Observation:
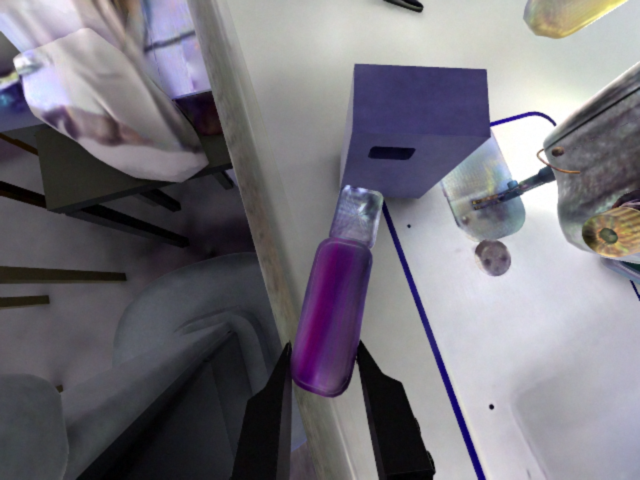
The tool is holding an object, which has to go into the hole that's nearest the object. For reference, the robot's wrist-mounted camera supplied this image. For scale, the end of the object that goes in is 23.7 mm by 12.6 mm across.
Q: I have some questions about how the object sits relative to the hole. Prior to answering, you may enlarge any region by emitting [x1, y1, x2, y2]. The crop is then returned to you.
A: [220, 100, 540, 420]
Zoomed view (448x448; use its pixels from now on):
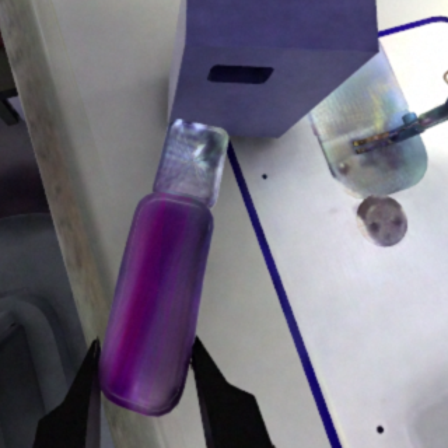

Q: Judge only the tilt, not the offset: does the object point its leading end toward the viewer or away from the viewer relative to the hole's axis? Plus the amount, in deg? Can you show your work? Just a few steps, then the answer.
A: If it were straight, the object would be seen about 70° from end-on
It's seen about 62° from end-on
Its back end leans 70 - 62 = 8° toward the viewer, so its leading end points away from the viewer
Answer: Away, 8°

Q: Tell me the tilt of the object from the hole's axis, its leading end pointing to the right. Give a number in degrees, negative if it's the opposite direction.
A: 9

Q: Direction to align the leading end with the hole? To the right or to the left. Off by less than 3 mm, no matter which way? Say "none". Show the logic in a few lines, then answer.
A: Leading end at (198, 128), hole at (239, 74)
Gap along the axis ≈ 26.0 mm
Pushed straight in, it lands at (200, 66)
Its miss has a component of 39.4 px to the left
Scale that way ≈ 2.51 px/mm
Offset = 39.4 / 2.51 = 15.7 mm
Answer: Right

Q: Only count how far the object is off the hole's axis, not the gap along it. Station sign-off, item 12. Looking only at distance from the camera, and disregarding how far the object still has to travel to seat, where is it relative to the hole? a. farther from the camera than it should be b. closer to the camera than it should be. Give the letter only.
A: b

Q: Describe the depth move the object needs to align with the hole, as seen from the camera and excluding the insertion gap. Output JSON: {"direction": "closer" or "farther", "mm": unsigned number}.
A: {"direction": "farther", "mm": 8.5}
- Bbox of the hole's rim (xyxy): [205, 64, 276, 84]
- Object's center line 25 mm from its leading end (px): (185, 187)
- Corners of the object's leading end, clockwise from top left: (172, 115), (229, 127), (222, 140), (170, 129)
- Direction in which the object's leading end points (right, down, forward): [0.23, -0.94, 0.26]
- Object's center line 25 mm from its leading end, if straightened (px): (196, 191)
